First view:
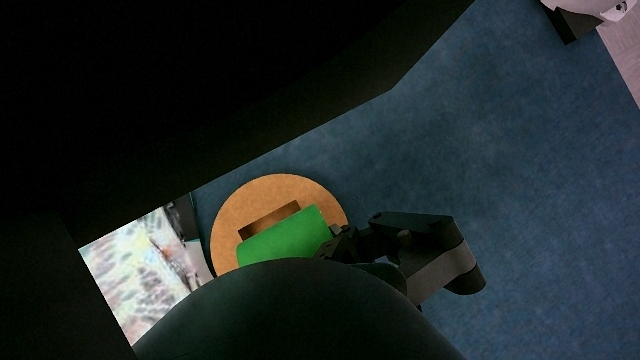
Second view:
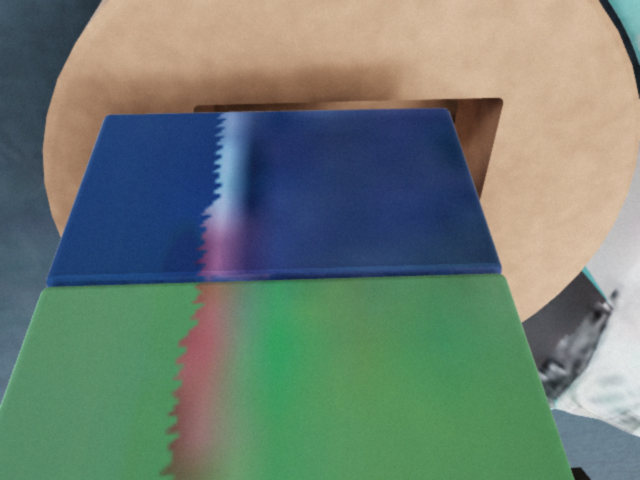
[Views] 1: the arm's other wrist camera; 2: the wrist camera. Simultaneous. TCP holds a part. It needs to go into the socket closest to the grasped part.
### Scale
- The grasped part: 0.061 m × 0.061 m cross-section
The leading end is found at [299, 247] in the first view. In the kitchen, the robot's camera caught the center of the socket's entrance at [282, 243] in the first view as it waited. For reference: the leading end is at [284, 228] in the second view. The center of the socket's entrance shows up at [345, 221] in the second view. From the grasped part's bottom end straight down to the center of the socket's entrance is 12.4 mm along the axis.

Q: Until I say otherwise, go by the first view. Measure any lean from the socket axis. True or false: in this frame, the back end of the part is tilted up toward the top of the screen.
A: True
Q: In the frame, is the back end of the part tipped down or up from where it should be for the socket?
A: up
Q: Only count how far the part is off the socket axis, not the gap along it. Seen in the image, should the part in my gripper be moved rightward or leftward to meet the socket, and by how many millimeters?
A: Leftward, 17 mm
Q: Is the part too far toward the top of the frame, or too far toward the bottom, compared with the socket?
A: Too far toward the bottom
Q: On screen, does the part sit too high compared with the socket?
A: No
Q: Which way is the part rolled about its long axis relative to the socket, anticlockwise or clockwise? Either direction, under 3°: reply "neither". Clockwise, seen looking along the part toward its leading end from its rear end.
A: neither
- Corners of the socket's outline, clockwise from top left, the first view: [237, 230], [295, 199], [325, 255], [268, 288]
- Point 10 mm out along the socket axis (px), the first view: [281, 245]
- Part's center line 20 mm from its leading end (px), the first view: [298, 251]
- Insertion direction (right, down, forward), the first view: [-0.08, 0.02, 1.00]
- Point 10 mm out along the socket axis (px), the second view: [349, 249]
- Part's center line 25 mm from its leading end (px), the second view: [285, 325]
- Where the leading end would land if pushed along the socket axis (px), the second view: [284, 193]
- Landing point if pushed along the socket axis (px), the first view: [299, 244]
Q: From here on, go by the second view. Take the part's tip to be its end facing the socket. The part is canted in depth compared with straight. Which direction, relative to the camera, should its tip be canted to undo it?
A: Away from the camera
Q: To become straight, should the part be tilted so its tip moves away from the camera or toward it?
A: It should be tilted so its tip moves away from the camera.
